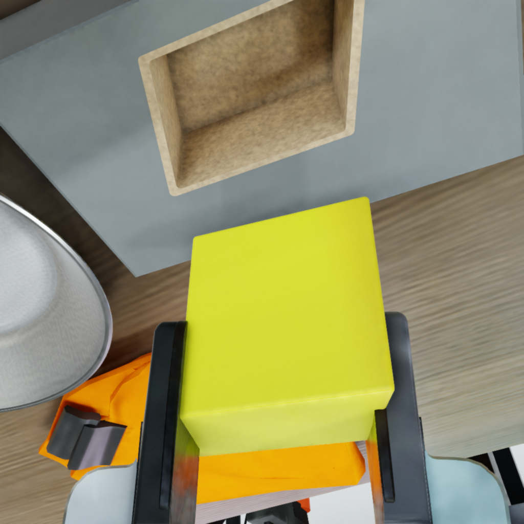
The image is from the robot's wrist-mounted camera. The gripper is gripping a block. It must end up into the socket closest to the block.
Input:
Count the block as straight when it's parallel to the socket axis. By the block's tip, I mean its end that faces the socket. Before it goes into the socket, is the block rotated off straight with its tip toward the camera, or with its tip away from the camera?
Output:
It's rotated with its tip toward the camera.

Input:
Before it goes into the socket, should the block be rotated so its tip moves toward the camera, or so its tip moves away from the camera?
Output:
It should be rotated so its tip moves away from the camera.

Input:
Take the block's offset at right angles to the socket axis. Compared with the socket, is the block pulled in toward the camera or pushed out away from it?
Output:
Pushed out

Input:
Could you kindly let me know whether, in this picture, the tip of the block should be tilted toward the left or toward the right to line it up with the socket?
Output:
The tip should be tilted toward the left.

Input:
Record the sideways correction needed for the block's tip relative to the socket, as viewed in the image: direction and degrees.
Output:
Left, 3.6°

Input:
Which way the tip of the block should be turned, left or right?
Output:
It should be turned to the left.

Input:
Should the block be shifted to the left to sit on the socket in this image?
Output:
Yes

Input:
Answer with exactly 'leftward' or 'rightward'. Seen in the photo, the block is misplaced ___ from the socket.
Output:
rightward

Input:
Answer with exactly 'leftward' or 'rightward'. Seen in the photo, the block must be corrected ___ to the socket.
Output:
leftward
